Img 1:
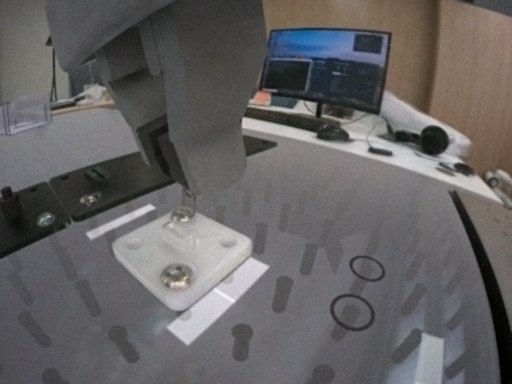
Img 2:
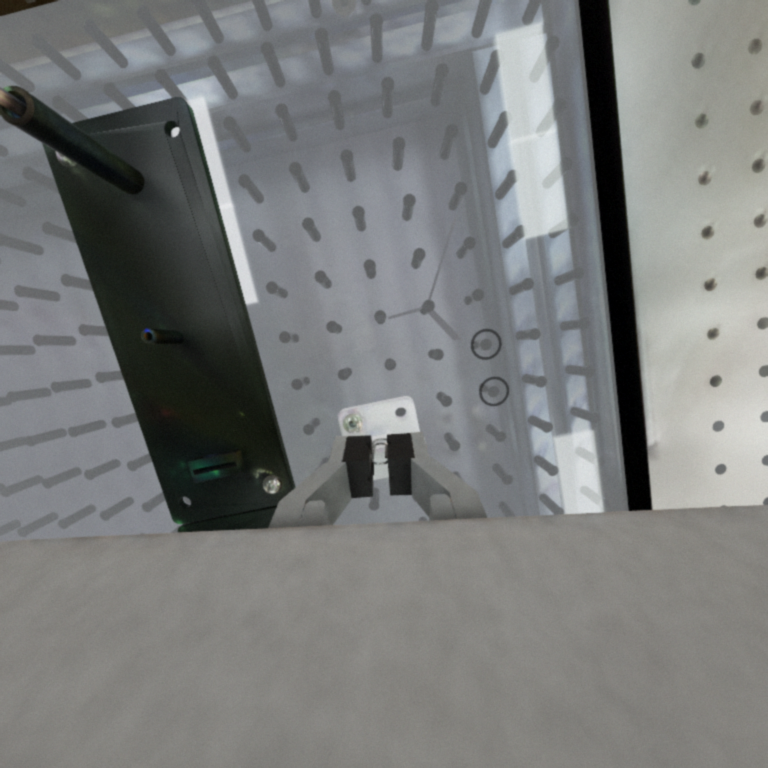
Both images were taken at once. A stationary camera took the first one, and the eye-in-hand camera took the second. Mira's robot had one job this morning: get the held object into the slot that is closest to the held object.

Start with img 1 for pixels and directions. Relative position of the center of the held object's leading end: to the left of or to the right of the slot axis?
Right
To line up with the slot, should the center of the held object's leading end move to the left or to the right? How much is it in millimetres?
Left, 4 mm
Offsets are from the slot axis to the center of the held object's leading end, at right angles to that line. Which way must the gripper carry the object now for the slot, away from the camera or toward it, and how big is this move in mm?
Toward the camera, 2 mm.
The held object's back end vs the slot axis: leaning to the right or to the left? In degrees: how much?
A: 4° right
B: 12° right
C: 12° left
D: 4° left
A
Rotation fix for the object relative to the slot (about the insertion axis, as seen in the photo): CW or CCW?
CCW
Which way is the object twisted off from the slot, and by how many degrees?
Clockwise, 9°
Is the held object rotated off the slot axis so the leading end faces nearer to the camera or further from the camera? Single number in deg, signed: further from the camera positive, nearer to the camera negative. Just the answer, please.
-3
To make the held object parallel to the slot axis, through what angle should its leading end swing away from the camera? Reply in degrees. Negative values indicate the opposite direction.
+3
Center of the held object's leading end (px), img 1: (188, 217)
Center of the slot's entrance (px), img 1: (178, 228)
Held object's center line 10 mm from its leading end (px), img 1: (189, 191)
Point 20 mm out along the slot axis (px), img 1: (174, 175)
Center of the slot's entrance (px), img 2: (381, 445)
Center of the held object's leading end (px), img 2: (381, 439)
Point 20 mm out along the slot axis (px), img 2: (381, 462)
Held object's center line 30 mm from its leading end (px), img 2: (379, 459)
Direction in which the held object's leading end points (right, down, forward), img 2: [0.02, -0.06, 1.00]
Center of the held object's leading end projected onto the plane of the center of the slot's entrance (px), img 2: (381, 436)
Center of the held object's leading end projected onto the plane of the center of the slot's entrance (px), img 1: (189, 224)
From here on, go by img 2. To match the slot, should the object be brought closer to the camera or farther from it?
Farther
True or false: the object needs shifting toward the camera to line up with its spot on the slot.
False
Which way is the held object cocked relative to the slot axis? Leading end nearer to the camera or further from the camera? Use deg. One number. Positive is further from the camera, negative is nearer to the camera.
+5
